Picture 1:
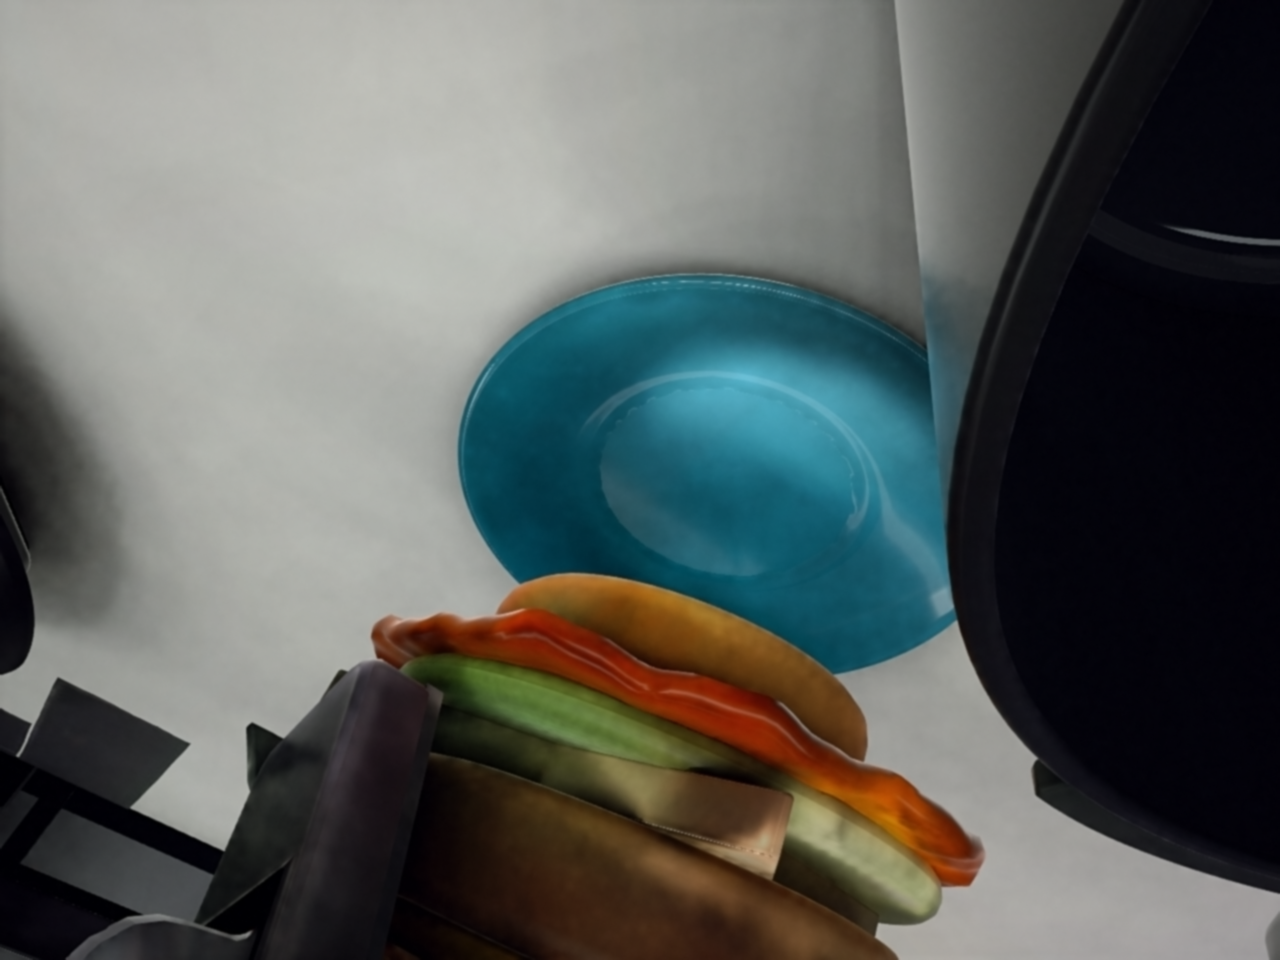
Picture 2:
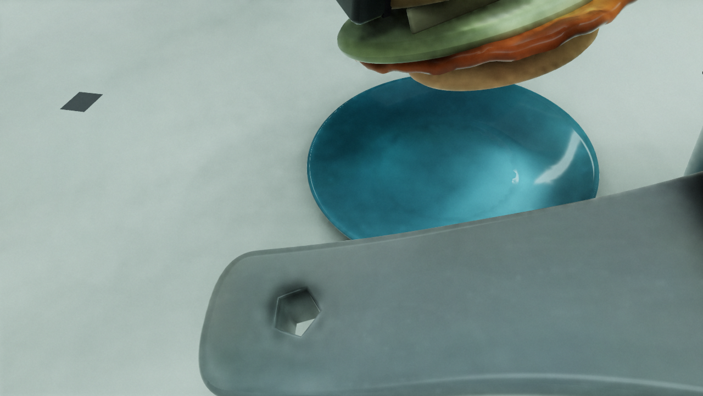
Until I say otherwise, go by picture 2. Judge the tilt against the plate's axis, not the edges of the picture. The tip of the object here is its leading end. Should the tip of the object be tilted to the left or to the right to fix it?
The tip should be tilted to the left.
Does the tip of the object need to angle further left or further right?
Further left
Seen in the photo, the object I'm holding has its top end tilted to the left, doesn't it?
Yes
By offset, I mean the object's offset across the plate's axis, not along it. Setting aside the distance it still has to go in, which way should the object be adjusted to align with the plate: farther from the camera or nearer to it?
Farther
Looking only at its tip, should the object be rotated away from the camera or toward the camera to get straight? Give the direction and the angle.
Away from the camera, 9°
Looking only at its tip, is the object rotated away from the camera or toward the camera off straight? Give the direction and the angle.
Toward the camera, 9°
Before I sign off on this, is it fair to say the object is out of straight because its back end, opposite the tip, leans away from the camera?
Yes
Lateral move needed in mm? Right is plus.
-13.3 mm
